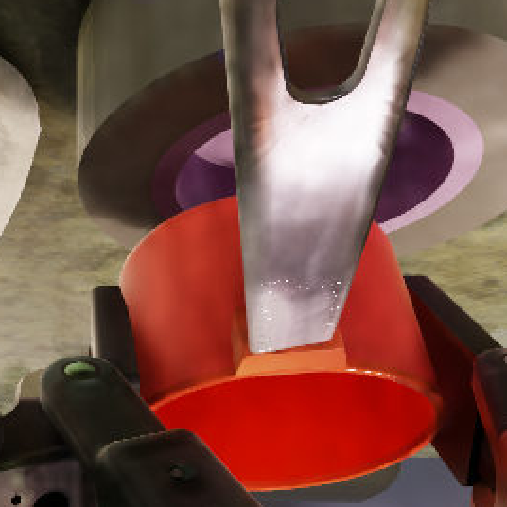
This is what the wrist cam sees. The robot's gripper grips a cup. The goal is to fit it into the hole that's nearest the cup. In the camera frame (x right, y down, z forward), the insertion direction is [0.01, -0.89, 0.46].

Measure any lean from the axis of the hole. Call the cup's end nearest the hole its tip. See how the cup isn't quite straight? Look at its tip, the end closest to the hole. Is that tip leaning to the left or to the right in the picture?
Left

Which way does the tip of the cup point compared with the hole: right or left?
Left

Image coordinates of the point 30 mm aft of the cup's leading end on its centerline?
(274, 409)

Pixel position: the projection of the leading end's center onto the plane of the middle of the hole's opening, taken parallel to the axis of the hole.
(242, 189)

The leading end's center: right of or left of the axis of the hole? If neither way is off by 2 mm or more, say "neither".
left

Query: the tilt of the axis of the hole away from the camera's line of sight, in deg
60 deg

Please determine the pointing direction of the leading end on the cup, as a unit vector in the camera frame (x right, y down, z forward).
[0.00, -0.81, 0.59]

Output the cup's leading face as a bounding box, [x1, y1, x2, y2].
[124, 185, 381, 325]

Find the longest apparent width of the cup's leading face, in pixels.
259 px

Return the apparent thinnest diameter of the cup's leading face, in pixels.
137 px

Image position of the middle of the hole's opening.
(309, 181)

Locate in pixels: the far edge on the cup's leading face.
(262, 323)

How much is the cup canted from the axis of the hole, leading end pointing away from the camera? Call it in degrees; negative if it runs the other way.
8

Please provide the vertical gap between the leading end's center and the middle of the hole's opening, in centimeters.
1.68 cm

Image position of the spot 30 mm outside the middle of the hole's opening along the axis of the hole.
(330, 322)

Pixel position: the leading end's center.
(250, 264)

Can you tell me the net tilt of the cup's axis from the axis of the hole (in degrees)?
8 deg
